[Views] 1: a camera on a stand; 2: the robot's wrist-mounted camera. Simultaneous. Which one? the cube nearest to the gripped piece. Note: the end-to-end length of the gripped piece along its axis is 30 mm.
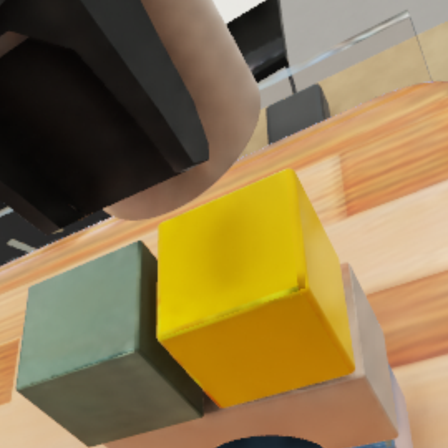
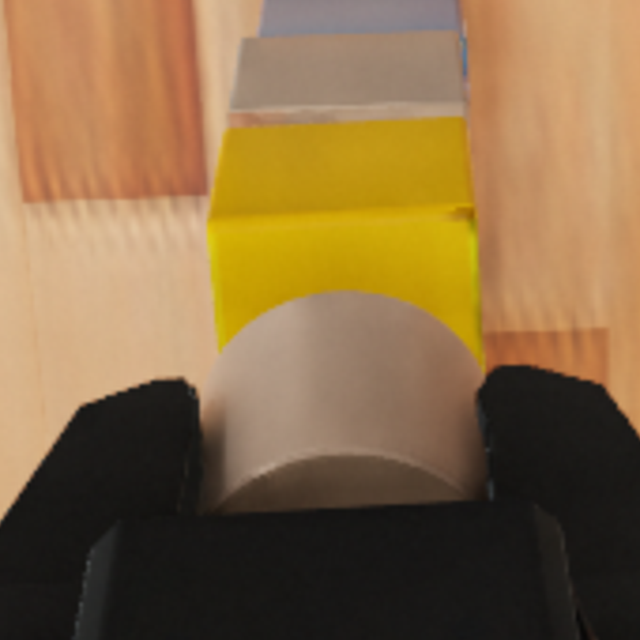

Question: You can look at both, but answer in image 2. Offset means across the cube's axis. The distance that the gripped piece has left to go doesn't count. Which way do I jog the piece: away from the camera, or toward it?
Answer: away

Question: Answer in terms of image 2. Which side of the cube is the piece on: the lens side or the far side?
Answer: the lens side

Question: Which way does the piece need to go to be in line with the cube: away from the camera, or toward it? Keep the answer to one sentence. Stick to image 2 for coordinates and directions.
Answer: It needs to go away from the camera.
